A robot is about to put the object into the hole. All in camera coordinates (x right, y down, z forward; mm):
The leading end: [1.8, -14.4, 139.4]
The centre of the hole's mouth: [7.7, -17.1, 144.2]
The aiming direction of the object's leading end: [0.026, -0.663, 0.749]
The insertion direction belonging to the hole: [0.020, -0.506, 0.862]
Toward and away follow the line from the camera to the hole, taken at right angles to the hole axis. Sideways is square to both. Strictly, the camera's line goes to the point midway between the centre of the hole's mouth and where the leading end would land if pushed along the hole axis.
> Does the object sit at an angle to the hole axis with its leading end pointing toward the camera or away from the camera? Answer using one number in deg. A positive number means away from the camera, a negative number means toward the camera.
-11.1
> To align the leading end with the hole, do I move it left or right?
Right
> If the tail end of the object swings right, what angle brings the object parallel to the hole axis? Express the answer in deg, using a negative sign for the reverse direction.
0.8
